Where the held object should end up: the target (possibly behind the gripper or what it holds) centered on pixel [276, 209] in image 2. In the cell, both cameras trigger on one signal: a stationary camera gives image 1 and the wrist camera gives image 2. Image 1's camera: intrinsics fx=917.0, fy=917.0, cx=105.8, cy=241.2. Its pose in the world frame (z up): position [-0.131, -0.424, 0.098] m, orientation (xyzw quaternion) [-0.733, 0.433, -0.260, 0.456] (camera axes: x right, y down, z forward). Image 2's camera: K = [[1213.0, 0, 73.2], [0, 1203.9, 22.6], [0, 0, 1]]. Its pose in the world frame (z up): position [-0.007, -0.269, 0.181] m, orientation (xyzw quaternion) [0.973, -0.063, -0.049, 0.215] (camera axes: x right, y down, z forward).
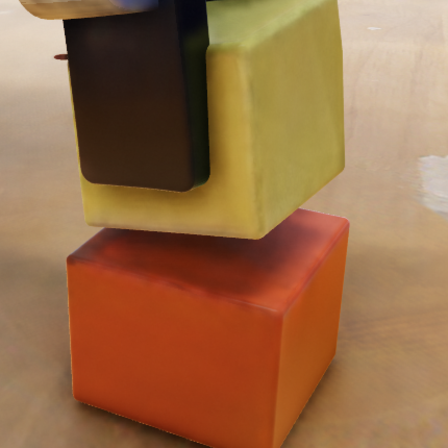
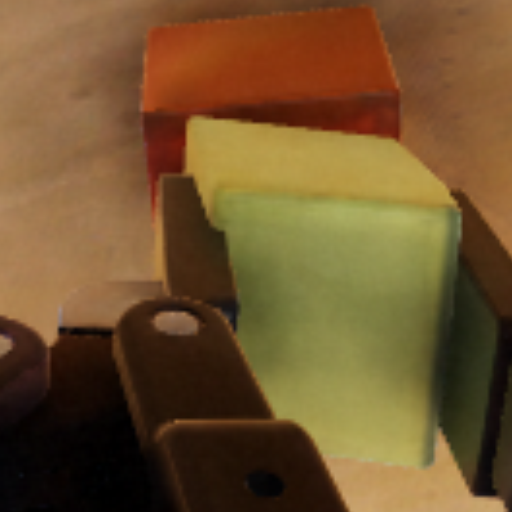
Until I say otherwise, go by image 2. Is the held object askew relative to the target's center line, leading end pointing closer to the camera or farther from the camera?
Farther
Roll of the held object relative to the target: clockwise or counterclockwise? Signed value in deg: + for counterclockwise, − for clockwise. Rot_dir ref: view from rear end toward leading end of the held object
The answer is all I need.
-9
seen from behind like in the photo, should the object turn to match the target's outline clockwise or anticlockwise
anticlockwise
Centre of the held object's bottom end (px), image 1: (216, 199)
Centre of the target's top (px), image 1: (213, 235)
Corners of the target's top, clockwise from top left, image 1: (59, 257), (162, 177), (354, 215), (281, 313)
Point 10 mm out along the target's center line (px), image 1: (215, 180)
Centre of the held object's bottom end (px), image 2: (284, 234)
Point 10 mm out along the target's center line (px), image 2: (282, 249)
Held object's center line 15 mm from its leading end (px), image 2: (291, 279)
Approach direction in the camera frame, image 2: [0.07, -0.42, 0.90]
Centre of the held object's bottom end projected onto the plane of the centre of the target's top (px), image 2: (280, 209)
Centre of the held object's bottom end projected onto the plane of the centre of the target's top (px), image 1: (215, 234)
